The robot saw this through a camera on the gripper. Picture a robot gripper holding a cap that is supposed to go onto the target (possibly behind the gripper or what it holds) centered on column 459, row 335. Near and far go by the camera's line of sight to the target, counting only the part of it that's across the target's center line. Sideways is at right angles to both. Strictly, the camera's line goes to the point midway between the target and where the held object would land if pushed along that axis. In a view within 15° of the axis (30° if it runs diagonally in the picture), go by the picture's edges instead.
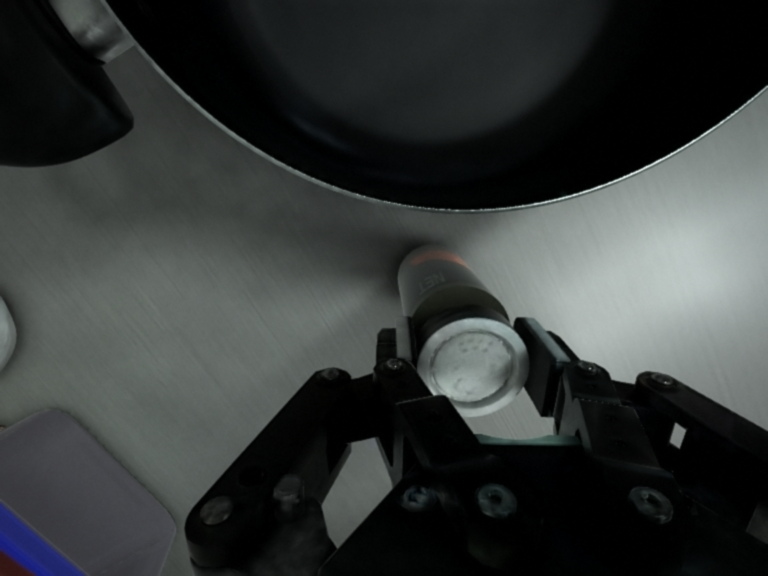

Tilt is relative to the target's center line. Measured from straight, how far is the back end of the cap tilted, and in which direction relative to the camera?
4°, away from the camera
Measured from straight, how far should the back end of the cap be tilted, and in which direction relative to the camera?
4°, toward the camera
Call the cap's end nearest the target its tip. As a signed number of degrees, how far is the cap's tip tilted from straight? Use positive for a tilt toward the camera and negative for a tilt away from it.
+4°
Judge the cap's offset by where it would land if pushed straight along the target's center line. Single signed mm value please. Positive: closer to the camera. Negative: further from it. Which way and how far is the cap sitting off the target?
-5.3
